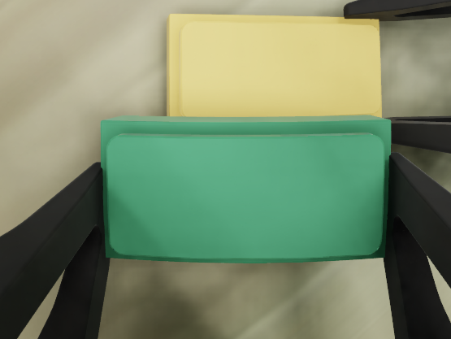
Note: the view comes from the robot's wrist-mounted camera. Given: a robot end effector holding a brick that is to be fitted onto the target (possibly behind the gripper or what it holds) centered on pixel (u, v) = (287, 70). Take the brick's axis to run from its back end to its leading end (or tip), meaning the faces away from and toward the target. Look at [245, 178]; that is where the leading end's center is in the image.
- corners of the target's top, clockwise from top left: [179, 19], [379, 23], [382, 114], [180, 121]
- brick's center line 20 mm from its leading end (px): [245, 196]
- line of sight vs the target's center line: 18°
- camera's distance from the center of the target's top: 13.9 cm
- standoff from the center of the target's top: 8.4 mm
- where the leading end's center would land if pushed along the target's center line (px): [238, 173]
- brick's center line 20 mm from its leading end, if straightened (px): [267, 194]
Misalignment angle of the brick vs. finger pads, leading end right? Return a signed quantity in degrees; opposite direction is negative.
0
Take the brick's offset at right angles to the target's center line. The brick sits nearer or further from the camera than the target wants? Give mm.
Nearer, 7.2 mm.
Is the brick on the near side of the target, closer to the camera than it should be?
Yes
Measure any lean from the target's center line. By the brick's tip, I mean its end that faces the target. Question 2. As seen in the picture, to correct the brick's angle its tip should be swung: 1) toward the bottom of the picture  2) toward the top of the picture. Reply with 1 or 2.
1
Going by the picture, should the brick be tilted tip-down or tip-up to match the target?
tip-down
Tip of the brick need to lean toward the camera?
Yes
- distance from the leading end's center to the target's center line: 31.1 mm
